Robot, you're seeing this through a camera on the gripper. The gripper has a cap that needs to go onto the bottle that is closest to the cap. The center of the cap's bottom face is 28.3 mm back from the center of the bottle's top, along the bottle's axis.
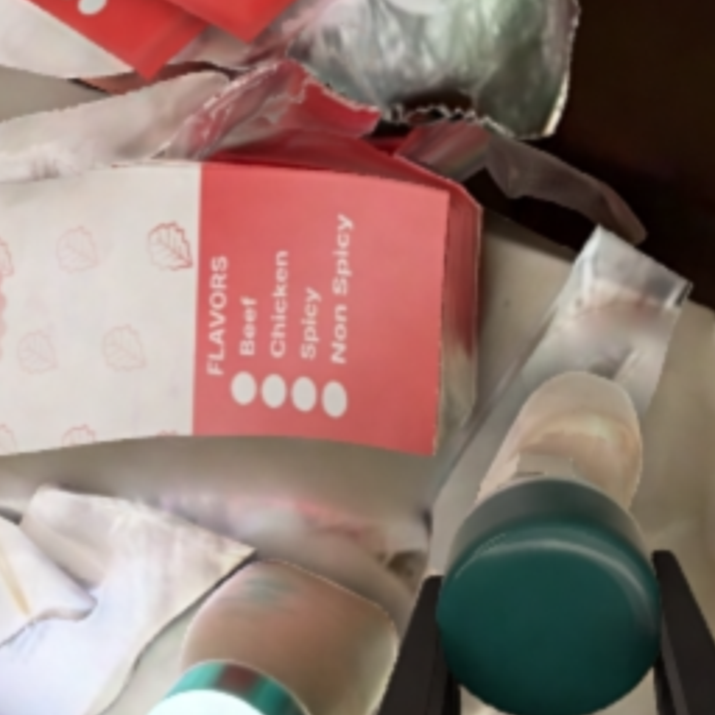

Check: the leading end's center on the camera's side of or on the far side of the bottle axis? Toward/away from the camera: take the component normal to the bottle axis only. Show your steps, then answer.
Leading end at (547, 570), bottle at (538, 538)
Gap along the axis ≈ 28.3 mm
Pushed straight on, it lands at (549, 525)
Its miss has a component of 14.3 px towards the camera
Scale that way ≈ 4.6 px/mm
Offset = 14.3 / 4.6 = 3.1 mm
Answer: Camera's side
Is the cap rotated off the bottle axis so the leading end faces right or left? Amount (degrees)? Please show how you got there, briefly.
Leading end at (547, 570)
20 mm back along its center line: (551, 625)
If it were straight, that would be at (546, 614)
The difference has a component of 4.8 px right
At about 6.51 px/mm, that's 4.8 / 6.51 = 0.7 mm
Its rear end leans asin(0.7 / 20) = 2° that way, so its leading end points left
Answer: Left, 2°
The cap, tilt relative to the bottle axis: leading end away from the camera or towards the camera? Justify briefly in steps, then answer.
If it were straight, the cap would be seen about 20° from end-on
It's seen about 25° from end-on
Its rear end leans 25 - 20 = 5° away from the camera, so its leading end points towards the camera
Answer: Towards
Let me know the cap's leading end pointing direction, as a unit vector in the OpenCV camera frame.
[0.00, -0.35, 0.94]
